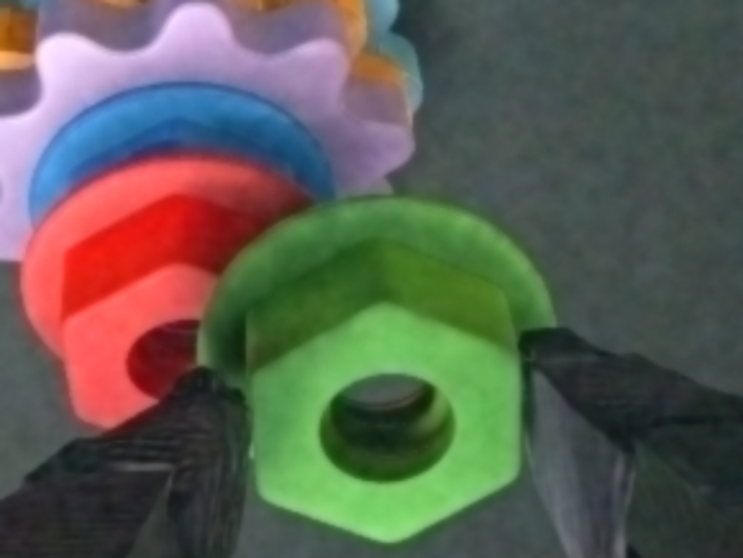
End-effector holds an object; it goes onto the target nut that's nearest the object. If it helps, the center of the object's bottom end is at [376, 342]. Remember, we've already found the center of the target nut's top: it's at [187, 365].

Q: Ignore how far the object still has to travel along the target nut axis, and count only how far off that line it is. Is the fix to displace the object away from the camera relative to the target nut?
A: Yes
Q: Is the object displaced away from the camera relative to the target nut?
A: No
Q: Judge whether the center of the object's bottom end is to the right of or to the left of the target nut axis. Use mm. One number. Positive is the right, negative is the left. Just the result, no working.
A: +19
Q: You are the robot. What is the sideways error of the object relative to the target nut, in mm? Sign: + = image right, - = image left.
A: +19 mm
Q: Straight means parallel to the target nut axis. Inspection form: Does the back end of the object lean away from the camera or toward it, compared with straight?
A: The back end leans 11° toward the camera.
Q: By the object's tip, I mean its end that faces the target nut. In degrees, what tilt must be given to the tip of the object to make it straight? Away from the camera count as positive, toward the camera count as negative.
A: -11°
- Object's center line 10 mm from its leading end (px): [384, 408]
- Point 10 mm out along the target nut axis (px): [188, 443]
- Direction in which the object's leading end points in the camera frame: [-0.08, -0.44, 0.90]
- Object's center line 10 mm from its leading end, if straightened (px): [387, 423]
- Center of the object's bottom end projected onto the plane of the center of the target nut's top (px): [371, 307]
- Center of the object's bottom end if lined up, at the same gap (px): [188, 401]
